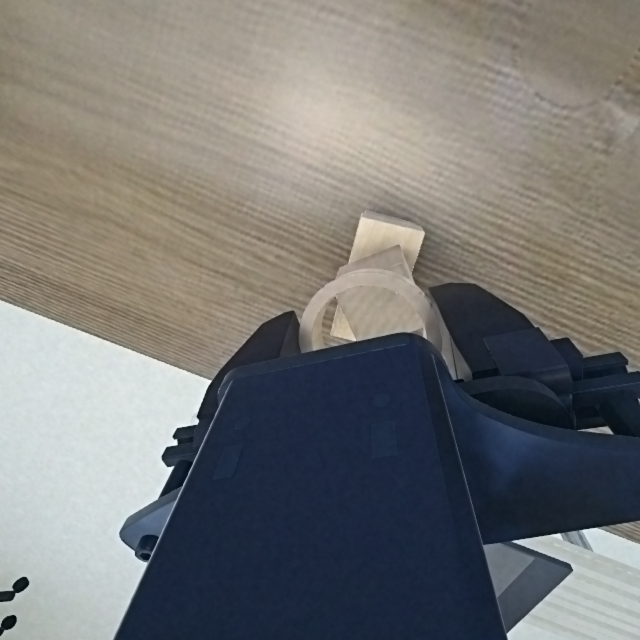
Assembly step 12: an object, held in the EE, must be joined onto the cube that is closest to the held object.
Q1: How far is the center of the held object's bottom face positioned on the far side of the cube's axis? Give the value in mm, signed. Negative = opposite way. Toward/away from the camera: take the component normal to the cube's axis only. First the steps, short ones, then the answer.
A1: Leading end at x=371, y=331, cube at x=380, y=307
Gap along the axis ≈ 25.7 mm
Pushed straight on, it lands at x=372, y=303
Its miss has a component of 4.1 px toward the camera
Scale that way ≈ 2.39 px/mm
Offset = 4.1 / 2.39 = 1.7 mm
So: -1.7
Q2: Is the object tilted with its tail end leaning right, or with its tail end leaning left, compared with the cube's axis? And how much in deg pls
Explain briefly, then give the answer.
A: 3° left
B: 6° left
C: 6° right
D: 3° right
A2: Leading end at x=371, y=331
10 mm back along its center line: x=369, y=338
If it were straight, that would be at x=370, y=344
The difference has a component of 1.8 px left
At about 3.3 px/mm, that's 1.8 / 3.3 = 0.5 mm
Its tail end leans asin(0.5 / 10) = 3° that way, so its leading end points right
So: A
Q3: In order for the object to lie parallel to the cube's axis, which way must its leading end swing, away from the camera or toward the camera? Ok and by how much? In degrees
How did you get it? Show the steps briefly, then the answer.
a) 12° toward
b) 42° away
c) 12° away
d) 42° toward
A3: Leading end at x=371, y=331
10 mm back along its center line: x=369, y=338
If it were straight, that would be at x=370, y=344
The difference has a component of 6.1 px toward the camera
At about 2.94 px/mm, that's 6.1 / 2.94 = 2.1 mm
Its tail end leans asin(2.1 / 10) = 12° that way, so its leading end points away from the camera
So: a
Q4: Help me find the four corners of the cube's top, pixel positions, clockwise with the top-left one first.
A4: x=331, y=288, x=404, y=260, x=429, y=327, x=358, y=350
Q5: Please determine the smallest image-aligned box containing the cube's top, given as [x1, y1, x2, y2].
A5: [331, 260, 429, 350]
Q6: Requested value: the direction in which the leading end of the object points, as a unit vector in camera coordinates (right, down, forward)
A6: [0.20, -0.19, 0.96]
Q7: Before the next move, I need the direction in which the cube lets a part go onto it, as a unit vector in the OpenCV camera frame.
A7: [0.13, -0.39, 0.91]
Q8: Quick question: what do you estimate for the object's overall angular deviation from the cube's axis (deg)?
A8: 12°
